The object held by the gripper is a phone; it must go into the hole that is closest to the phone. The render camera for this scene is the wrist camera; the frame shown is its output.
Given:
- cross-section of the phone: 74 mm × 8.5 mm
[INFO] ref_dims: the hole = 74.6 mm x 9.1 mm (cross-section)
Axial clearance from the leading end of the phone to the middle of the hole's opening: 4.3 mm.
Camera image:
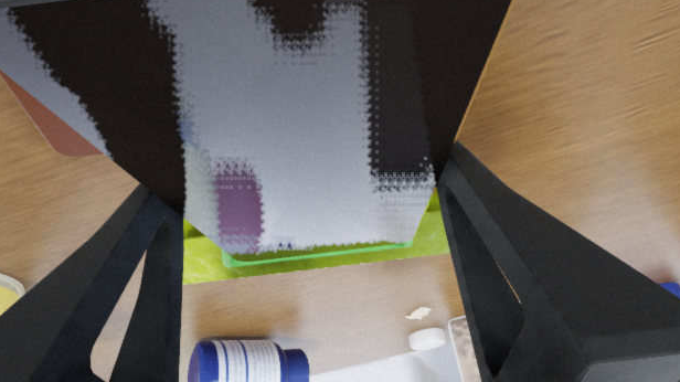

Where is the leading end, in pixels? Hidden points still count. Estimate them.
x=324, y=243
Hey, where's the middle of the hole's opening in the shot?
x=319, y=245
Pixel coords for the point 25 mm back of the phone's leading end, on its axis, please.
x=319, y=228
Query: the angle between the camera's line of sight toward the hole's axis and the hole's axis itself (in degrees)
5.1
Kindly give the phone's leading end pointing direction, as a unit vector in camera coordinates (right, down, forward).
[0.06, 0.34, 0.94]
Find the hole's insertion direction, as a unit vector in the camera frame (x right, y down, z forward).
[-0.10, 0.08, 0.99]
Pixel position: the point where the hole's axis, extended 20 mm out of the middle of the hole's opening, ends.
x=323, y=247
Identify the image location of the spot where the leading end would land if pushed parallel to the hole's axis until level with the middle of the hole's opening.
x=323, y=243
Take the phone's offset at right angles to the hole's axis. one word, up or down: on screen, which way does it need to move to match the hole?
down
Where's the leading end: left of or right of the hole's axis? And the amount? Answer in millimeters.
1.9 mm right
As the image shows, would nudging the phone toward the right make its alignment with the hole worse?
Yes
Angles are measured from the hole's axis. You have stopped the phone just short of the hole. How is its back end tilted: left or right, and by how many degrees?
Left, 8.9°
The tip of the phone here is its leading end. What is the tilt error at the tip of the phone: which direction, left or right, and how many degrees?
Right, 8.9°
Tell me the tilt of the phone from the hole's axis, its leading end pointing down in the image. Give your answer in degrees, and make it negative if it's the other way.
15.5
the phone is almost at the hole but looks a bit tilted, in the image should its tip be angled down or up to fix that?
its tip should be angled up.
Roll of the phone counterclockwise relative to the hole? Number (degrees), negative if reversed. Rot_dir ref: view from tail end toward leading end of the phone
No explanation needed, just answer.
-0.2
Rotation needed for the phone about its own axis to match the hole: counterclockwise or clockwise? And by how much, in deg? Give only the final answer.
0.2° counterclockwise
